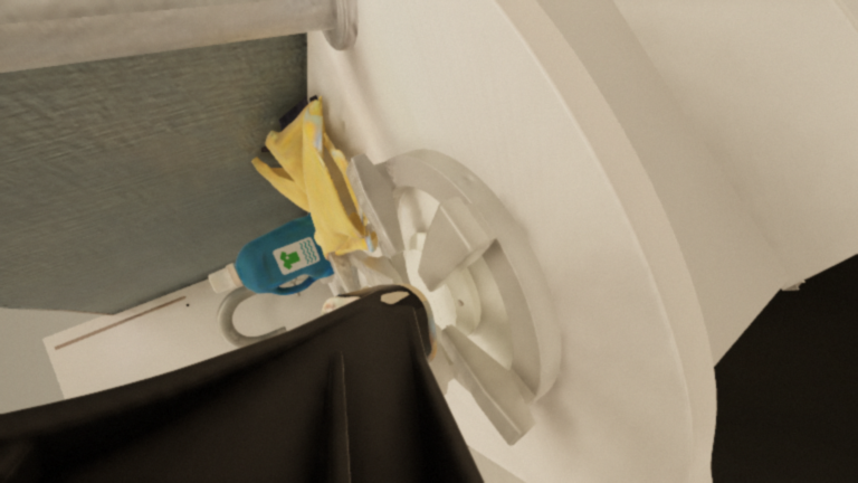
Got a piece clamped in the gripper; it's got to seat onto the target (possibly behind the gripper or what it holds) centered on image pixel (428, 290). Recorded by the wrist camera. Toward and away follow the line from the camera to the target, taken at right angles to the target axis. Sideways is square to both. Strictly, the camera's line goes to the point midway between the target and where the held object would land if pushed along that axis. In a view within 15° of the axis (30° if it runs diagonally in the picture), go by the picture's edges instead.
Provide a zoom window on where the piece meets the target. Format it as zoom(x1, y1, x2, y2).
zoom(290, 143, 630, 483)
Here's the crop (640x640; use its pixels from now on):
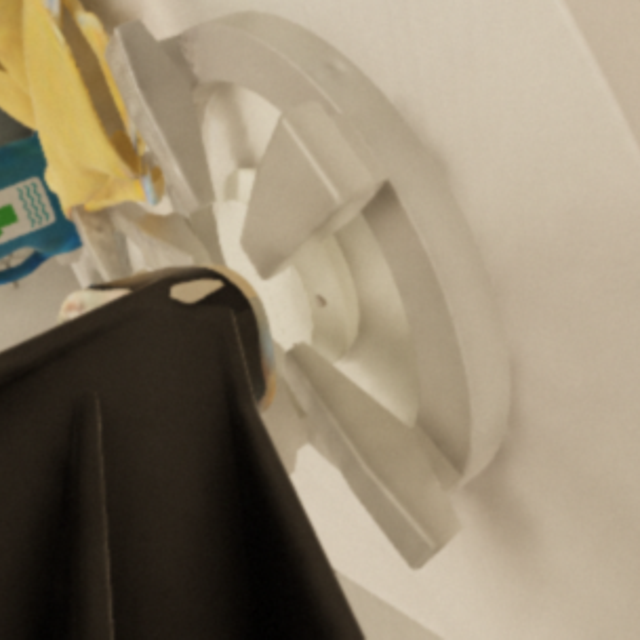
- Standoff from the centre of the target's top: 25.2 mm
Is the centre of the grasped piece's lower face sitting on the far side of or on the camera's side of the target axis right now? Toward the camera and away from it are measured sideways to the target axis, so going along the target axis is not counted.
Camera's side
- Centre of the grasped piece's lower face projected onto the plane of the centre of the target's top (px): [318, 281]
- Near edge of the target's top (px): [289, 258]
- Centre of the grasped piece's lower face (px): [218, 338]
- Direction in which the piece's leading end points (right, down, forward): [0.60, -0.16, 0.78]
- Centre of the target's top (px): [260, 277]
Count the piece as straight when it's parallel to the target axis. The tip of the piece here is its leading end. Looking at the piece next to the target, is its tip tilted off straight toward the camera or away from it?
Its tip is tilted off away from the camera.
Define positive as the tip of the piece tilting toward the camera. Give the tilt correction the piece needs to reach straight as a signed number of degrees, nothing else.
28
